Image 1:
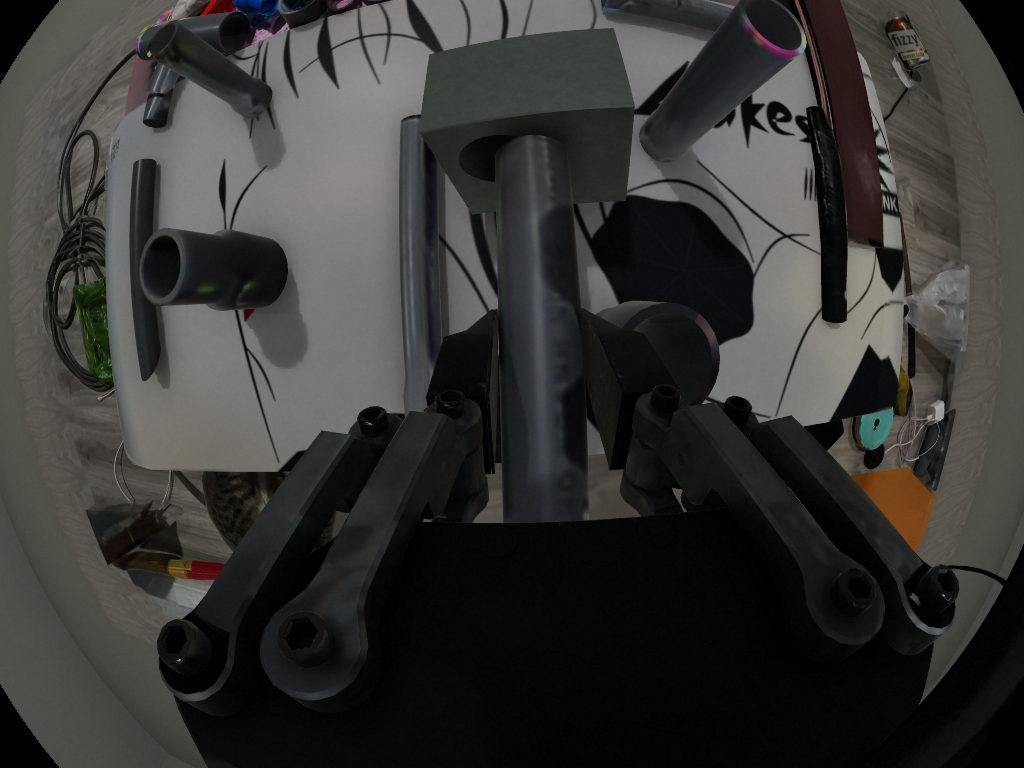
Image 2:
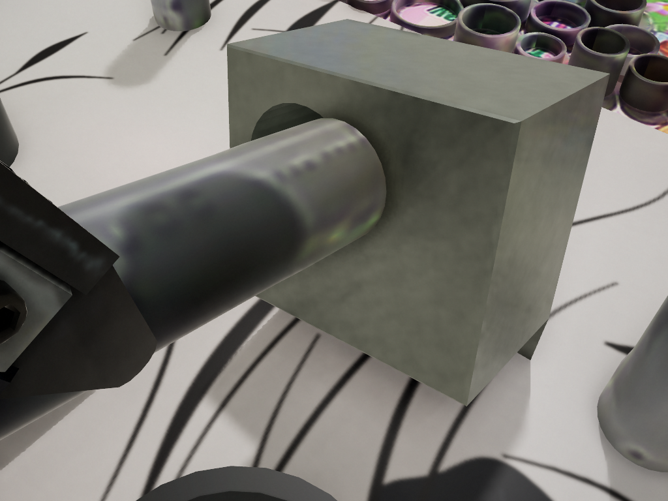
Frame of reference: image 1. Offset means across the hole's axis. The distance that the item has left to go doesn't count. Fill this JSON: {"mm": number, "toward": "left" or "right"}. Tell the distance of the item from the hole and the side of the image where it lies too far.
{"mm": 11.6, "toward": "right"}
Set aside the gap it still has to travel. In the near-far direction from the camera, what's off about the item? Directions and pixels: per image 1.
It's too near the camera.
